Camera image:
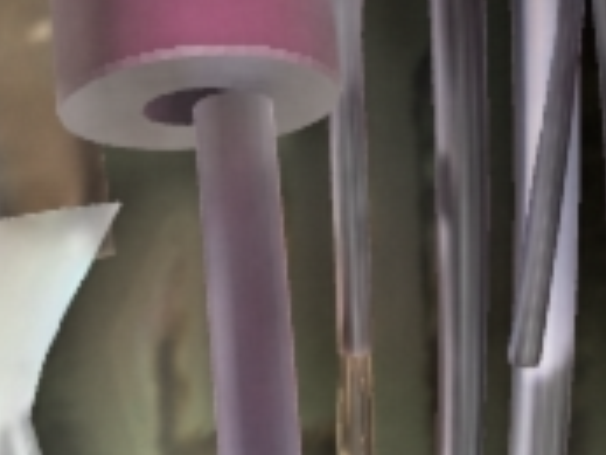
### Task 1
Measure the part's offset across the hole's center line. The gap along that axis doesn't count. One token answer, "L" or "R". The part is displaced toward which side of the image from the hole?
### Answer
R
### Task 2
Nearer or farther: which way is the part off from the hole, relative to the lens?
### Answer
Nearer
